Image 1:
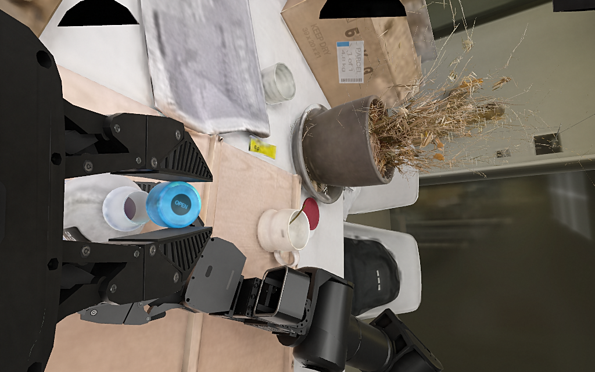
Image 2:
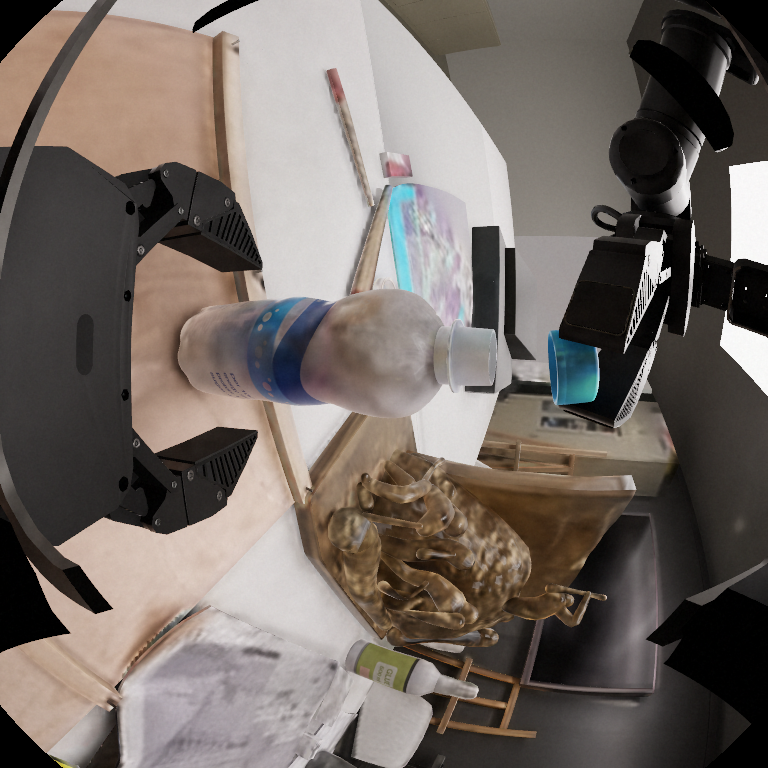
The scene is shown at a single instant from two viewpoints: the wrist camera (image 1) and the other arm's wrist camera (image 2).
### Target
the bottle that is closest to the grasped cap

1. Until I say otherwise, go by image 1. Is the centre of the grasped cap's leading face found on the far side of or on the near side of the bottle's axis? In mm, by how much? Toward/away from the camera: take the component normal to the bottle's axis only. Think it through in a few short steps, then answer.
Image 1: leading end at x=168, y=204, bottle at x=139, y=207
Image 2: leading end at x=552, y=367, bottle at x=492, y=357
Let g be the gap along the axis, d the offset away from image 1's camera, and s the offset downward in image 1
s ≈ 0.1 mm
In image 1 it looks 17.8 mm out along the axis: 0.5 g + 0.86 d = 17.8
In image 2 it looks 25.7 mm out along the axis: 0.99 g - 0.12 d - 0.08 s = 25.7
Solving: g = 26.6 mm, d = 5.2 mm
=> 5.2 mm to the far side

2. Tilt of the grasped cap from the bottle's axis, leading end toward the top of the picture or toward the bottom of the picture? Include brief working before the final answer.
Leading end at x=168, y=204
10 mm back along its center line: x=175, y=204
If it were straight, that would be at x=177, y=203
The difference has a component of 0.8 px toward the bottom of the picture
At about 1.51 px/mm, that's 0.8 / 1.51 = 0.5 mm
Its back end leans asin(0.5 / 10) = 3° that way, so its leading end points toward the top of the picture
=> up

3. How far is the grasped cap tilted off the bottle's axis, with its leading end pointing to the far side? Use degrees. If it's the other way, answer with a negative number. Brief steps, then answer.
Leading end at x=168, y=204
10 mm back along its center line: x=175, y=204
If it were straight, that would be at x=177, y=203
The difference has a component of 2.0 px to the near side
At about 1.32 px/mm, that's 2.0 / 1.32 = 1.5 mm
Its back end leans asin(1.5 / 10) = 9° that way, so its leading end points to the far side
=> 9

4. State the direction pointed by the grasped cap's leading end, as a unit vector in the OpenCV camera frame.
[-0.76, 0.03, 0.65]

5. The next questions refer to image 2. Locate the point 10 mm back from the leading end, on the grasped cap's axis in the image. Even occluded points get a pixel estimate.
x=575, y=366

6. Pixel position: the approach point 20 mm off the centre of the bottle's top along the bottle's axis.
x=537, y=360

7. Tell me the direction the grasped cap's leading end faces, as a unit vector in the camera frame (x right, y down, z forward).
[-0.93, 0.07, 0.37]

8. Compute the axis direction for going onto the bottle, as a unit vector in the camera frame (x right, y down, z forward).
[-0.90, -0.07, 0.44]

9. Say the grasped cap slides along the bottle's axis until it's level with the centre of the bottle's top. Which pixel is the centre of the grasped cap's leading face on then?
x=491, y=364

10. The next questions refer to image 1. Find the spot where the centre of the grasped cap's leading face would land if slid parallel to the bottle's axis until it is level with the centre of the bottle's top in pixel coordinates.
x=146, y=206
